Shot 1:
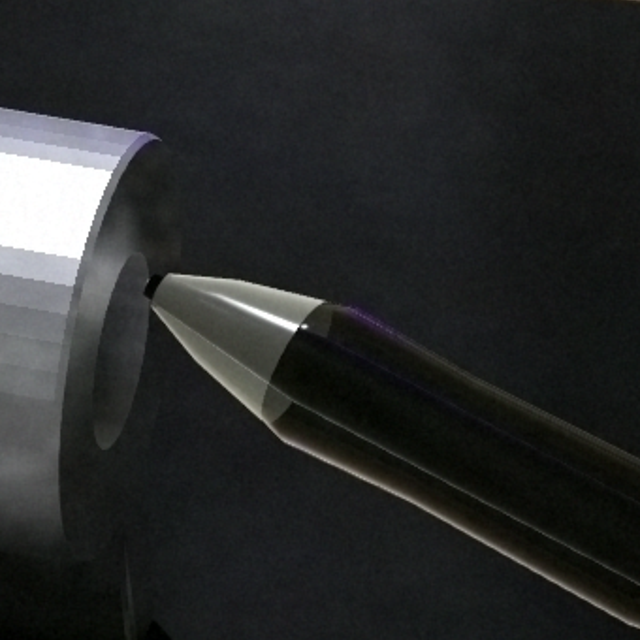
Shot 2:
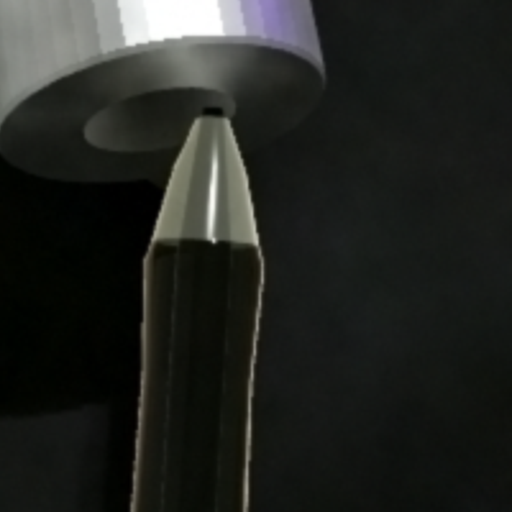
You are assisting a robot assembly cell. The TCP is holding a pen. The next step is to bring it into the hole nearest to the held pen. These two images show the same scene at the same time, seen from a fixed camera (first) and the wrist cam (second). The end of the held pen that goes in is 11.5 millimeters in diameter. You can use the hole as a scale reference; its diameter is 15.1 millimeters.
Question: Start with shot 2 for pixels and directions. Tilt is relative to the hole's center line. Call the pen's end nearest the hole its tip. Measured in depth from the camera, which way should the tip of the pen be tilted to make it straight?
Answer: Away from the camera
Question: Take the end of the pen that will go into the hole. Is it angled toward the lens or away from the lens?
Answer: Toward the lens
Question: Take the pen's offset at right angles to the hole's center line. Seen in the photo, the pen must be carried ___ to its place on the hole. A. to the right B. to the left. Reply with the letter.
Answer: B
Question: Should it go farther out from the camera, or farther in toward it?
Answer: Farther out from the camera, 2.4 mm.
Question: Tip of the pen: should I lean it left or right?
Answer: Left.
